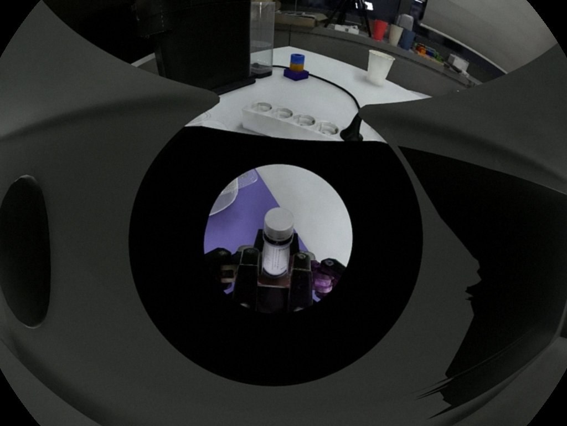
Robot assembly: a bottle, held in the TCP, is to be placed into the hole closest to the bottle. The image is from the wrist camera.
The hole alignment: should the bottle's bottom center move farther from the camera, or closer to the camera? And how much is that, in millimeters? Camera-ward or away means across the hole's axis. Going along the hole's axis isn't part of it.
farther, 3.3 mm

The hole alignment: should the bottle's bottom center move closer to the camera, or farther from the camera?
farther

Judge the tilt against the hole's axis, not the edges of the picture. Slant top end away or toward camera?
toward

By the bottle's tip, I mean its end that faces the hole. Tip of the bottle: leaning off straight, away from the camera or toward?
Toward
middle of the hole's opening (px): (275, 263)
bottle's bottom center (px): (275, 265)
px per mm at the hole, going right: 1.0
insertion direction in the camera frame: [-0.07, 0.58, 0.82]
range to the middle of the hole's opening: 22.5 cm
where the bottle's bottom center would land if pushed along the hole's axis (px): (275, 266)
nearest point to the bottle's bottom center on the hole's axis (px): (275, 262)
